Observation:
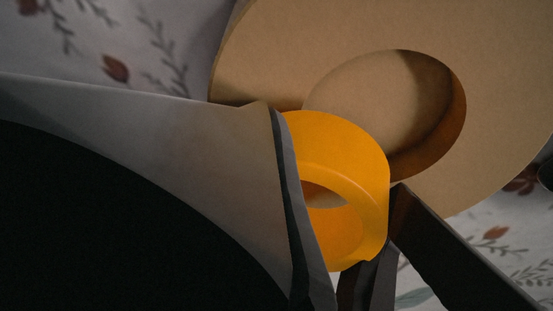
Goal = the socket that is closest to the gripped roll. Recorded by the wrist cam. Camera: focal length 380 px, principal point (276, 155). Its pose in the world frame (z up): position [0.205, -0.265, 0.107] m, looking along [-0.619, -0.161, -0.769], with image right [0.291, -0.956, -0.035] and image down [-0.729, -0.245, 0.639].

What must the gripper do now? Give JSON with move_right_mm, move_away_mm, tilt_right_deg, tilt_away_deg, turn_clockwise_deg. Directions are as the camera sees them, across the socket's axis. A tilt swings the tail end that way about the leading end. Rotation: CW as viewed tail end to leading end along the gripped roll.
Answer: {"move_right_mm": 18.5, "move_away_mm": -6.5, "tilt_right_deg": 12, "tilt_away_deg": 1, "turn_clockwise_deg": 0}
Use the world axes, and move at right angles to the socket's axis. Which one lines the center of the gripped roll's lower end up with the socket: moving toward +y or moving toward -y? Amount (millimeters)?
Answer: 13 mm -y
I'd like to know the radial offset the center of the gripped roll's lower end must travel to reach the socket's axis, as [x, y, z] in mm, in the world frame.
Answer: [15.1, -12.6, 0.0]
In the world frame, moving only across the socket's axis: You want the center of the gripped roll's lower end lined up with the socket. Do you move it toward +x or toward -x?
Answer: +x
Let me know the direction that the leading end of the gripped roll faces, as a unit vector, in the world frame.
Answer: [0.10, -0.19, -0.98]
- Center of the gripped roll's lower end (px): (312, 171)
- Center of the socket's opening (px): (380, 126)
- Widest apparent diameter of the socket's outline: 171 px
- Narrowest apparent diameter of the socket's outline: 132 px
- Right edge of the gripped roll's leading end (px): (390, 170)
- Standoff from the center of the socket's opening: 5 mm
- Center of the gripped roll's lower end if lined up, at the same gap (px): (383, 139)
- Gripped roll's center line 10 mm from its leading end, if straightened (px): (314, 199)
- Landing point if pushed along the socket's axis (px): (311, 157)
